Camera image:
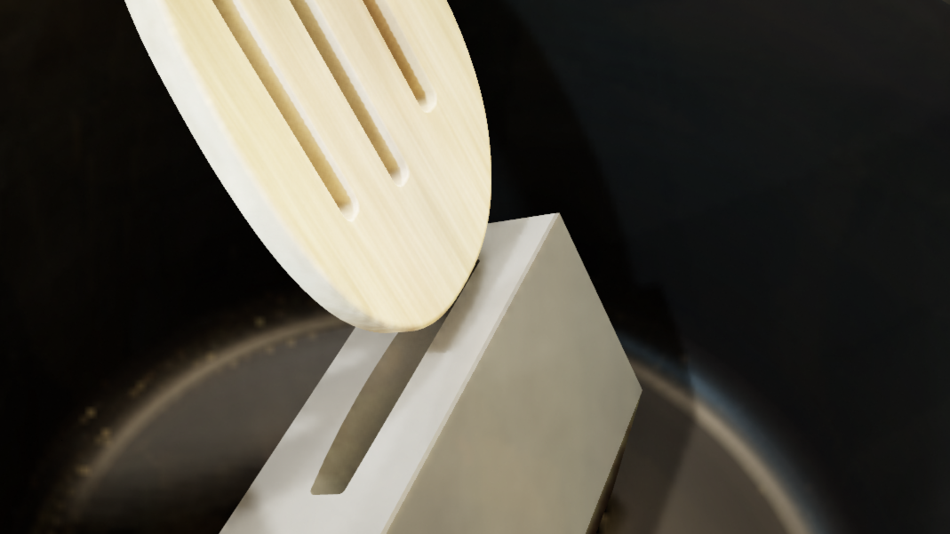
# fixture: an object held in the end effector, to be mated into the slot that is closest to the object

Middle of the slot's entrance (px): [395, 367]
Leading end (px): [451, 289]
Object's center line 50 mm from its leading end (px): [303, 12]
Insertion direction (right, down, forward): [0.44, 0.77, 0.46]
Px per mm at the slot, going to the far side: 3.2
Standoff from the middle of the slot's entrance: 6.6 mm
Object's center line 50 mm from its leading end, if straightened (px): [301, 12]
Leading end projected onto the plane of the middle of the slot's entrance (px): [468, 321]
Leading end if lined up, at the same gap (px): [377, 336]
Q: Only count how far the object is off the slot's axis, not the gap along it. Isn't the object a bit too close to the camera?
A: No
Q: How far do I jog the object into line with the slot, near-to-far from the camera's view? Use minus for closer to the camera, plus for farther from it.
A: -1.3 mm
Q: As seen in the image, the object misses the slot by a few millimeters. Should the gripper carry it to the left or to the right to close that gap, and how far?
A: To the left, 13.8 mm
